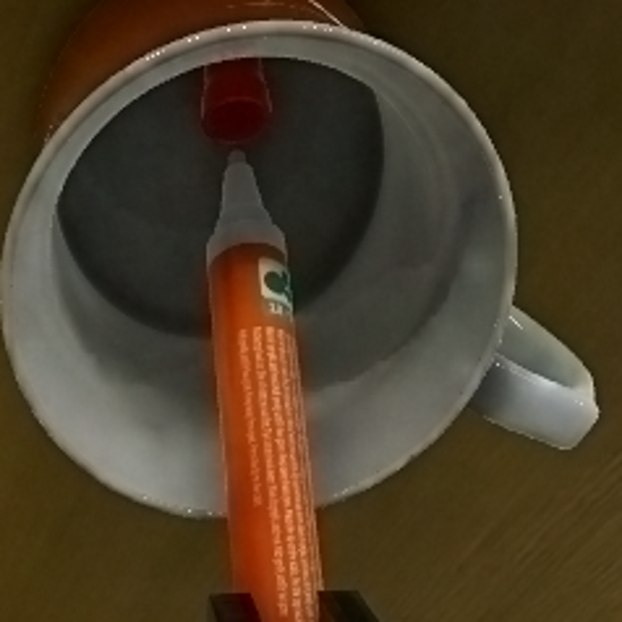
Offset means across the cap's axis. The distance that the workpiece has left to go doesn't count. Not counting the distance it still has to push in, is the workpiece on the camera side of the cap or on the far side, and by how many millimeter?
On the far side, 1.8 mm.

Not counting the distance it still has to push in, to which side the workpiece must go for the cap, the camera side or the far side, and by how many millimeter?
To the camera side, 1.8 mm.

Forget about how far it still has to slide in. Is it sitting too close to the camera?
No

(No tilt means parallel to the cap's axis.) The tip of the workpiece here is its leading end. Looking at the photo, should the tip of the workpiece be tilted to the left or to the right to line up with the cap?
To the right.

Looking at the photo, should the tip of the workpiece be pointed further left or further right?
It should be pointed further right.

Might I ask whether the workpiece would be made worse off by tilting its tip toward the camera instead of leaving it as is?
No

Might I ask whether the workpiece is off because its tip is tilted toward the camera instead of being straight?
No

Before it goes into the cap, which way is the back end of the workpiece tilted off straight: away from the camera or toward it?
The back end is tilted 10° toward the camera.
